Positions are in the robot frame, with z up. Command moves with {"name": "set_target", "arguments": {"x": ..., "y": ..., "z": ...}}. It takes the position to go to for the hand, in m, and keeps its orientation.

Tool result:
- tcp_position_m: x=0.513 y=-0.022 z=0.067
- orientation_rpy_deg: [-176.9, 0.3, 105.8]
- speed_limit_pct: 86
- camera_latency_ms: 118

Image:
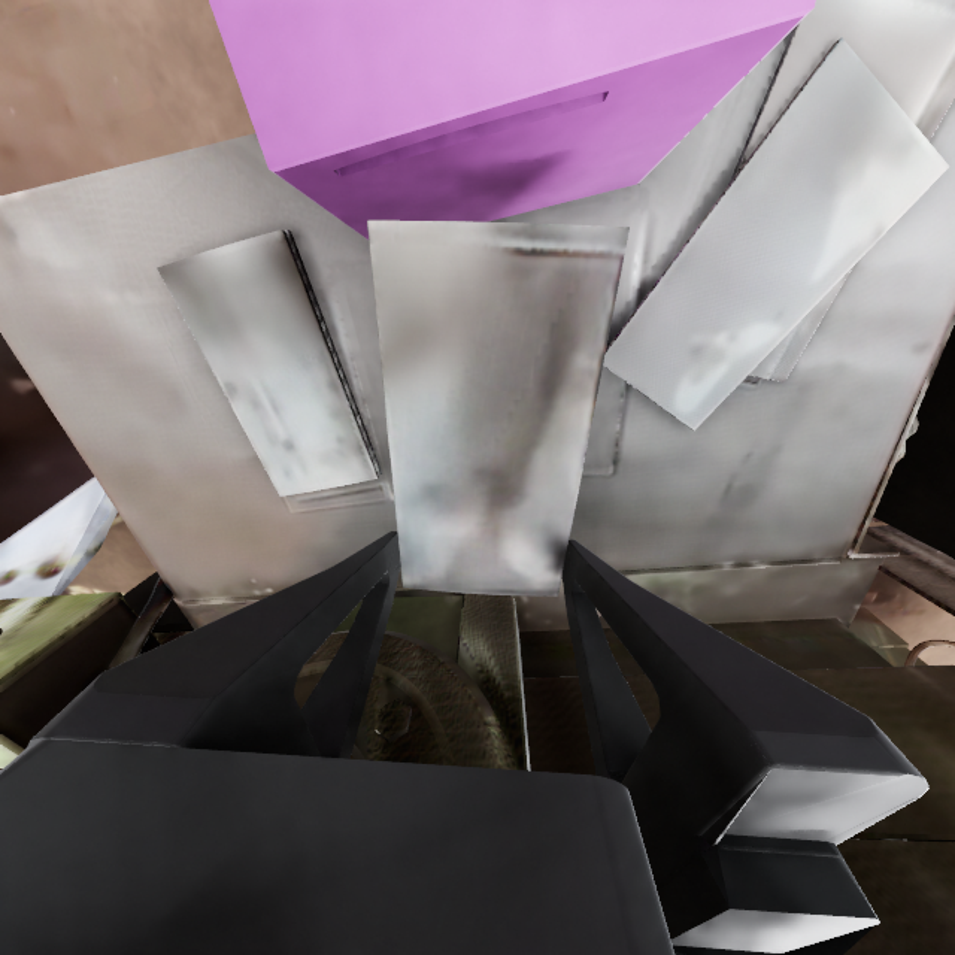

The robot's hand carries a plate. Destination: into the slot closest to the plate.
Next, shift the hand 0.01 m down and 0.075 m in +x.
{"name": "set_target", "arguments": {"x": 0.588, "y": -0.022, "z": 0.057}}
